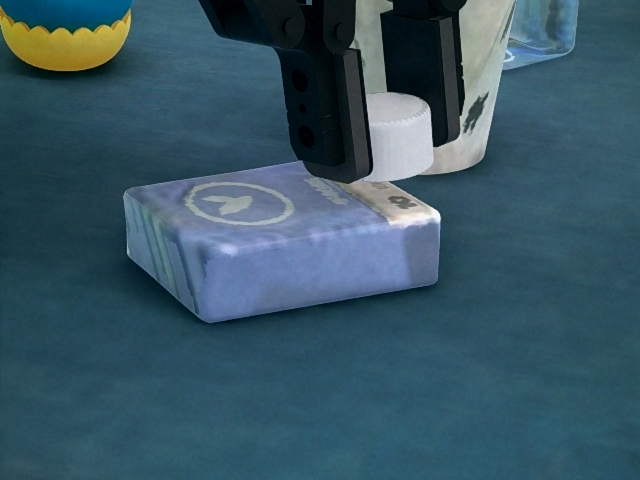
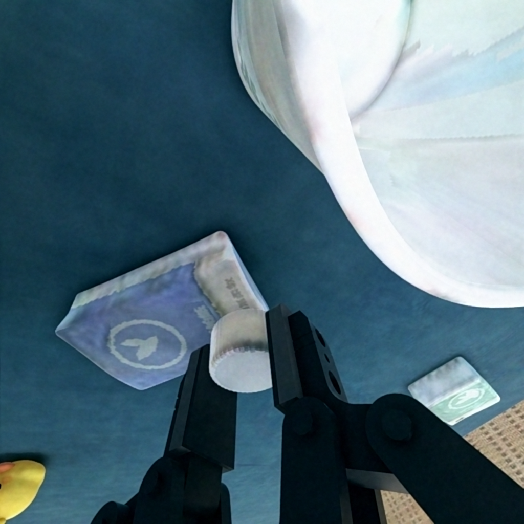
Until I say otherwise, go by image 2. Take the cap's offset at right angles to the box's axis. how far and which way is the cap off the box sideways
29.1 mm right

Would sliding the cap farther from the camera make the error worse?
No

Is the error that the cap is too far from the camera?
No

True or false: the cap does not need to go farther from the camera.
False

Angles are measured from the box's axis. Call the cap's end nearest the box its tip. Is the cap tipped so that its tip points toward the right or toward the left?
Its tip points toward the right.

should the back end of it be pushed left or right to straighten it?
right
